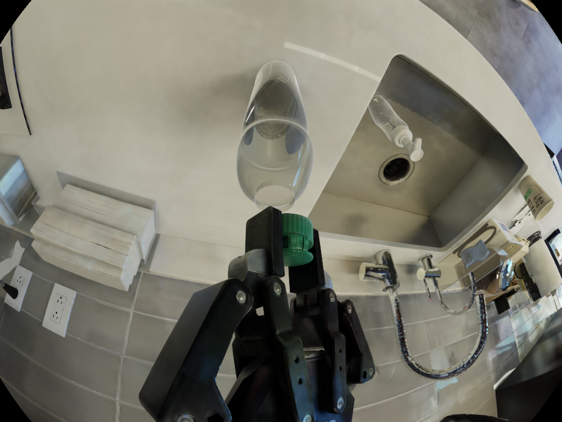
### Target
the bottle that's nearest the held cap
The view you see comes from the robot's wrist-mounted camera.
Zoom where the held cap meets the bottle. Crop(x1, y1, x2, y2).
crop(230, 130, 370, 270)
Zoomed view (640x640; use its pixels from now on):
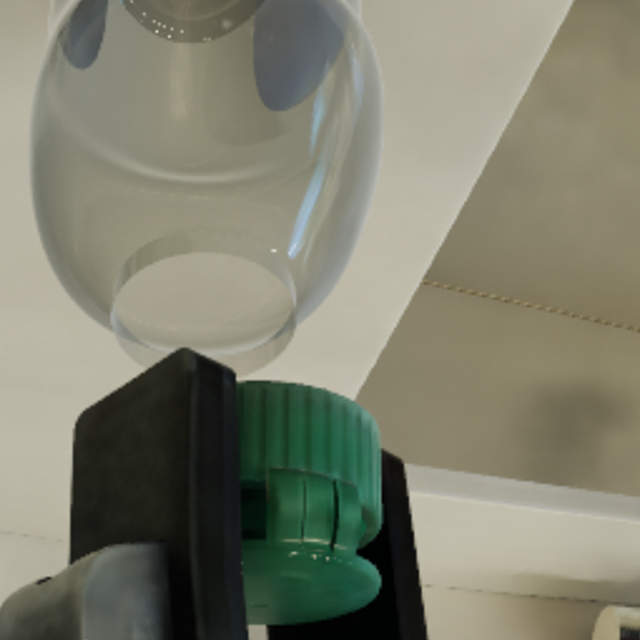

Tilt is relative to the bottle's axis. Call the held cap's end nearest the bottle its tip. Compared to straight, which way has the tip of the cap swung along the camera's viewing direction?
Toward the camera

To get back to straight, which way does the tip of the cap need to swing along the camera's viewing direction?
Away from the camera

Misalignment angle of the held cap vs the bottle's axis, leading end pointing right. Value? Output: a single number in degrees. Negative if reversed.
3

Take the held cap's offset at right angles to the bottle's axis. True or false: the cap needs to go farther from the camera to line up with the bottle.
False

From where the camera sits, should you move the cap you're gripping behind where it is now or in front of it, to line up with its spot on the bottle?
In front

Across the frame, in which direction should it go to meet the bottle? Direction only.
left

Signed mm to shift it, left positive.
7 mm
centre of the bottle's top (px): x=203, y=297
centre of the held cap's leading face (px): x=262, y=437
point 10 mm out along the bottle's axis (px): x=204, y=355
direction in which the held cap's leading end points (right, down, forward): [0.02, -0.87, 0.50]
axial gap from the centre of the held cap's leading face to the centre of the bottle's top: 14 mm
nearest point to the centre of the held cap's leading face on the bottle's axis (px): x=204, y=381
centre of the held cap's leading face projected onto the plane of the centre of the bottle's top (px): x=258, y=354
